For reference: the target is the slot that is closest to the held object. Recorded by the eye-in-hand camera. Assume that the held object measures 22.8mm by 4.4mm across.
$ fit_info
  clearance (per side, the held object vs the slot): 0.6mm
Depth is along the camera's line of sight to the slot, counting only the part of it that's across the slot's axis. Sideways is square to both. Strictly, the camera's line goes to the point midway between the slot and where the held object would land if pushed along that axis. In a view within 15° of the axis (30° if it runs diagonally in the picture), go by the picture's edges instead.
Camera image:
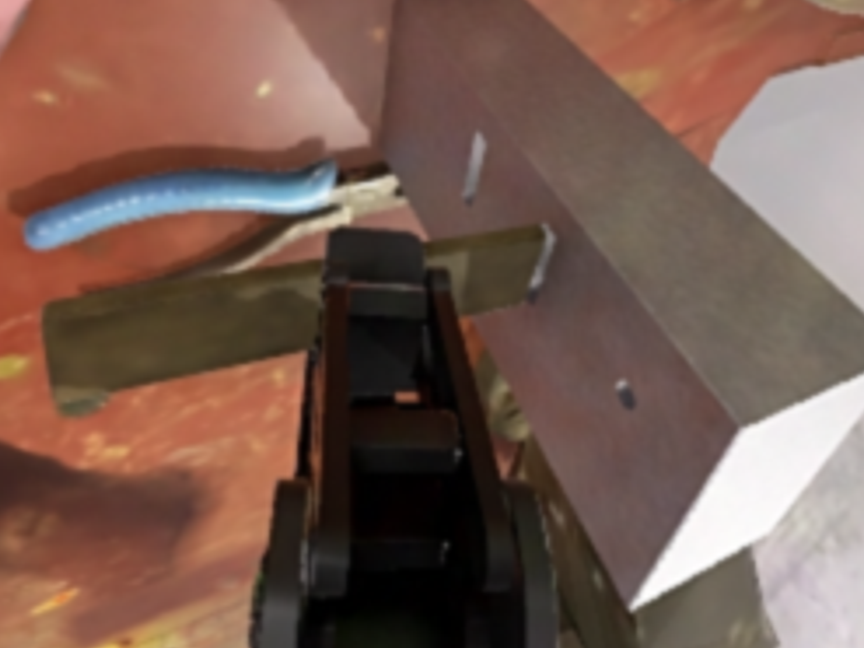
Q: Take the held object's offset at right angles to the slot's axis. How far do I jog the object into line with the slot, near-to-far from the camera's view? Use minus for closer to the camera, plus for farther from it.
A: +3 mm
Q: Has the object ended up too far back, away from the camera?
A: No
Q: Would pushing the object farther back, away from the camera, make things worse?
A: No
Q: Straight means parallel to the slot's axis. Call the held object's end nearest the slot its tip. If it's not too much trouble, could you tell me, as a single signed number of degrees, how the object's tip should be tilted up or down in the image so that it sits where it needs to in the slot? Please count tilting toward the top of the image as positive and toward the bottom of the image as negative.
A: +3.7°
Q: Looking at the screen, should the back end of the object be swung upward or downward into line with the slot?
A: downward
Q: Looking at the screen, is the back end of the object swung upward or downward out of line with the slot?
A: upward
